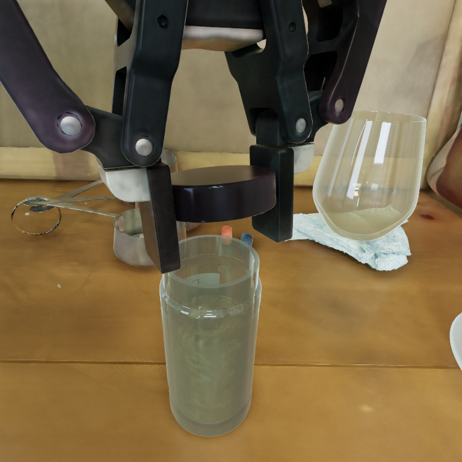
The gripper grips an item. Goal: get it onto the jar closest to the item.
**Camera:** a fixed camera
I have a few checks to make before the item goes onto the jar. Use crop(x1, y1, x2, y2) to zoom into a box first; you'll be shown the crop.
crop(110, 120, 290, 300)
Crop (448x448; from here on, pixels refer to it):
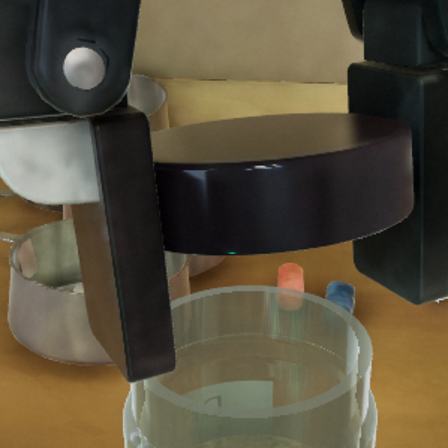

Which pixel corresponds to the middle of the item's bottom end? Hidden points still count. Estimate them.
[269, 212]

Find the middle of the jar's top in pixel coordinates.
[251, 342]

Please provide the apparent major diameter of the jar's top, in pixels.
246 px

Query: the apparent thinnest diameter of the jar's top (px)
133 px

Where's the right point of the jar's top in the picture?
[372, 342]

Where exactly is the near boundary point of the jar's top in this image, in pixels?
[249, 418]

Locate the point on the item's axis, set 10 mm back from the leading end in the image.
[263, 147]

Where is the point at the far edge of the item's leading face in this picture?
[270, 181]

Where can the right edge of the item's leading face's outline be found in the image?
[411, 200]

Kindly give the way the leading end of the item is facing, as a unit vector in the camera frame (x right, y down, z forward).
[0.07, 0.94, 0.33]

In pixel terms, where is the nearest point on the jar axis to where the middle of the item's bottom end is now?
[251, 228]

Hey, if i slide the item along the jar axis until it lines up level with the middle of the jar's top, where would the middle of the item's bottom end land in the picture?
[268, 323]

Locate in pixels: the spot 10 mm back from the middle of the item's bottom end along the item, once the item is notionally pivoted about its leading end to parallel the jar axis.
[270, 150]

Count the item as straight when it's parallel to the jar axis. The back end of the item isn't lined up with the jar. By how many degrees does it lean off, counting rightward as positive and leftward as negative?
-5°

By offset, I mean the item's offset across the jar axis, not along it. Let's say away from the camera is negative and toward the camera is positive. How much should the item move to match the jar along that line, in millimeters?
+6 mm

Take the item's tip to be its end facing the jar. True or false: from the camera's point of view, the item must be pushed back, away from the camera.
False

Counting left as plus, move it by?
3 mm

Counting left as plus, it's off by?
-3 mm

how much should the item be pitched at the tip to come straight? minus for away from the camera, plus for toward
-9°

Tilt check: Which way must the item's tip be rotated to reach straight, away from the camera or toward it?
The tip must be rotated 9° away from the camera.
